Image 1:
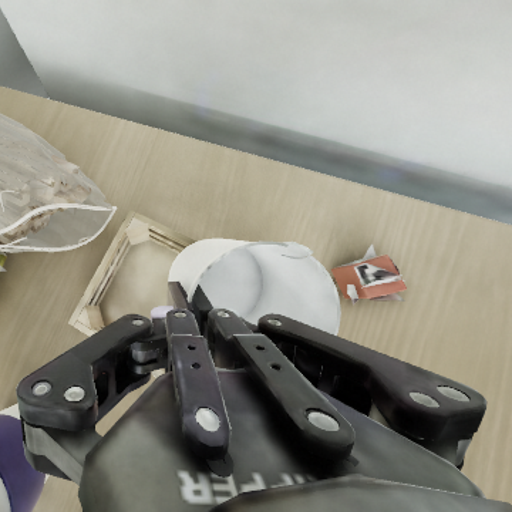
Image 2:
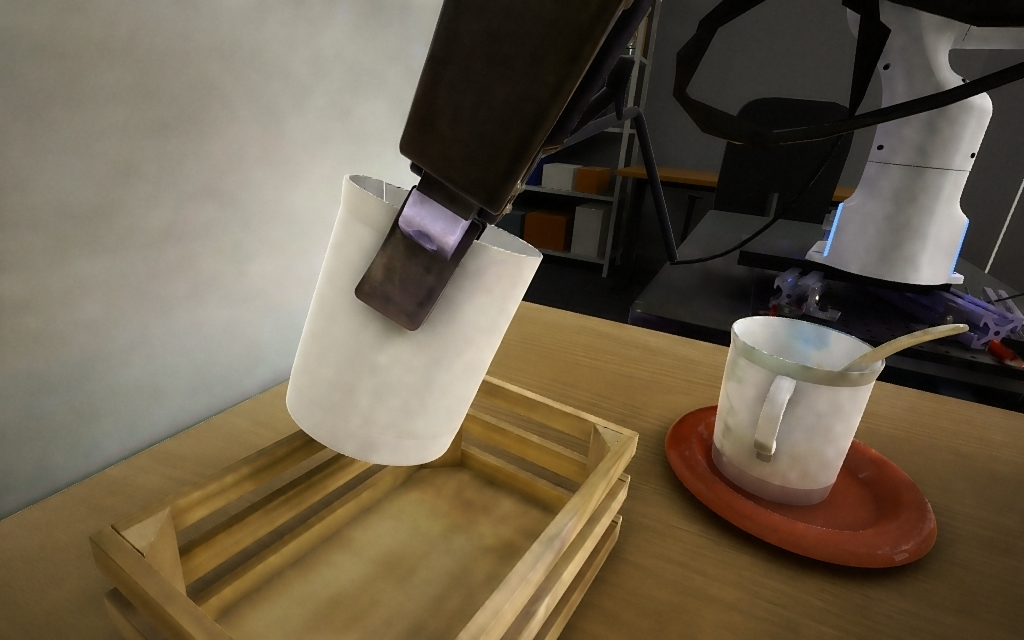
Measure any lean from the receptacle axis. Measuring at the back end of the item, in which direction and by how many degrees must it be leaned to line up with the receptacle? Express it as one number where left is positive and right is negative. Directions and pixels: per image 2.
+19°

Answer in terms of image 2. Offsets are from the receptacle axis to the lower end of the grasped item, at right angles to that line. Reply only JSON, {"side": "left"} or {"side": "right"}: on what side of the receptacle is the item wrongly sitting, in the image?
{"side": "left"}

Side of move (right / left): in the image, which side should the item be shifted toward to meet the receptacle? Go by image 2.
Right

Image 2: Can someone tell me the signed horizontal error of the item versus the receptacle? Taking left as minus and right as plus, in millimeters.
-17.3 mm

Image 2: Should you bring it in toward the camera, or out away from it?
In toward the camera

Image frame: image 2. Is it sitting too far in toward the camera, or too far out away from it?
Too far out away from it

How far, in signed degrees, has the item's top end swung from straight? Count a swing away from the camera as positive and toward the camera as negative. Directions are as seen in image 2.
+2°

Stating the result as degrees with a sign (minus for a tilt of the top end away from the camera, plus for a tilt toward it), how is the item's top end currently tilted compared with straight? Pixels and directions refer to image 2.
-2°
